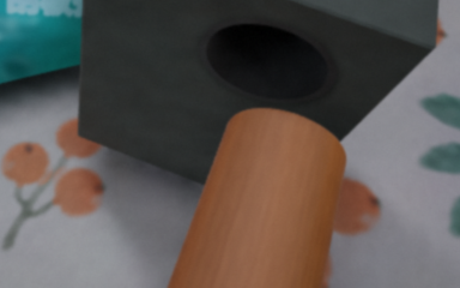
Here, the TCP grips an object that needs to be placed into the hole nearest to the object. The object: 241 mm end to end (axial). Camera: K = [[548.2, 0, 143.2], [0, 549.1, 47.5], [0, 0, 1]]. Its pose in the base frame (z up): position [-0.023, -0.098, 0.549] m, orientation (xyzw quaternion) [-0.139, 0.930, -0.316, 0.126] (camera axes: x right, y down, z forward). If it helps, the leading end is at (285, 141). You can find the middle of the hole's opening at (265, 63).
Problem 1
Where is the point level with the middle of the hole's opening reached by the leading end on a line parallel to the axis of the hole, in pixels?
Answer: (298, 85)
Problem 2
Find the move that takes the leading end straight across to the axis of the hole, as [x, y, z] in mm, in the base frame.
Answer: [8.0, 0.0, 6.1]
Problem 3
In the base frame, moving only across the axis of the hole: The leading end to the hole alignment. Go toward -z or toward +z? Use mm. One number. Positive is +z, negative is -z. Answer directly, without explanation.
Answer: 6.1
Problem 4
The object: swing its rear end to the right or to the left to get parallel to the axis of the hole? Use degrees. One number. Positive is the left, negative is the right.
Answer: -2.4
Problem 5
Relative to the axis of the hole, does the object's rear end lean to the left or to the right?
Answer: Left
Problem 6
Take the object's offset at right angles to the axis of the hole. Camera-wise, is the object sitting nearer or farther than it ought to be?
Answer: farther
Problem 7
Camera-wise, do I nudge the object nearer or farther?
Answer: nearer
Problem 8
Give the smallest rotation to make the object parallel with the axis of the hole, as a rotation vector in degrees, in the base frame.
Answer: [-1, 0, 2]
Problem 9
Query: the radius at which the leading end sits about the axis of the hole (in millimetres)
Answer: 10.1 mm
